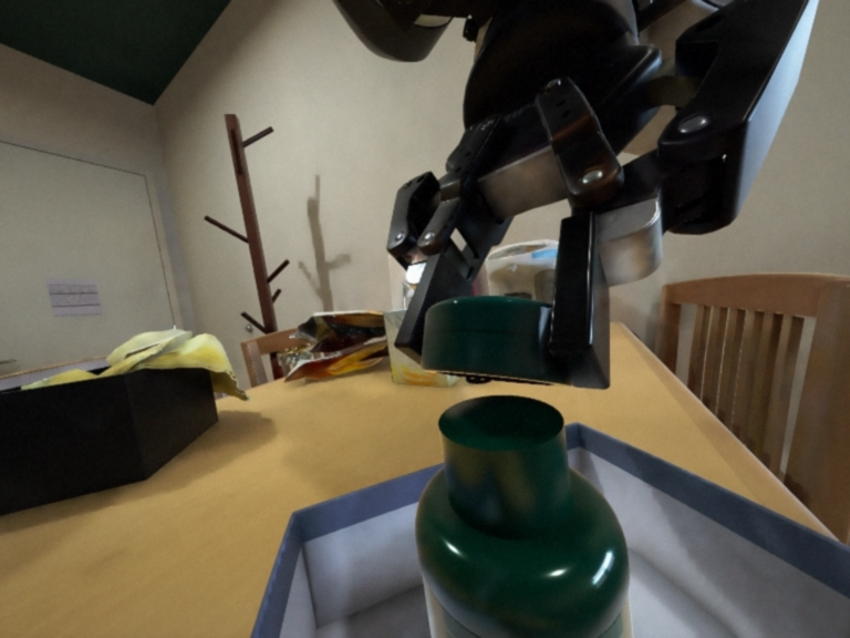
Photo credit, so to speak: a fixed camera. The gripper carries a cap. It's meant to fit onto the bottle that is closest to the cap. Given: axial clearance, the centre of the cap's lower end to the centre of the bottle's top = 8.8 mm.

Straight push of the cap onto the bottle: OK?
No. Tilt the cap's top 10.2 deg to the left and 19.4 deg nearer to the camera, pivoting on its bottom. Move the cap 4.6 mm nearer to the camera. Then slide it straight on.
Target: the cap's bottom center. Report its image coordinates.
(491, 378)
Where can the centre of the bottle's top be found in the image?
(497, 417)
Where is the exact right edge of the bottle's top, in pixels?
(562, 414)
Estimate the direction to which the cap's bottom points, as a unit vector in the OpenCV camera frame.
[-0.11, 0.97, -0.22]
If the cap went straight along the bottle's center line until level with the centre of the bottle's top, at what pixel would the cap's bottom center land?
(495, 409)
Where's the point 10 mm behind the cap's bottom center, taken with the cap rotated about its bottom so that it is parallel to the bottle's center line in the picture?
(487, 342)
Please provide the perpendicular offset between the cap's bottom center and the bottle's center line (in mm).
4.6
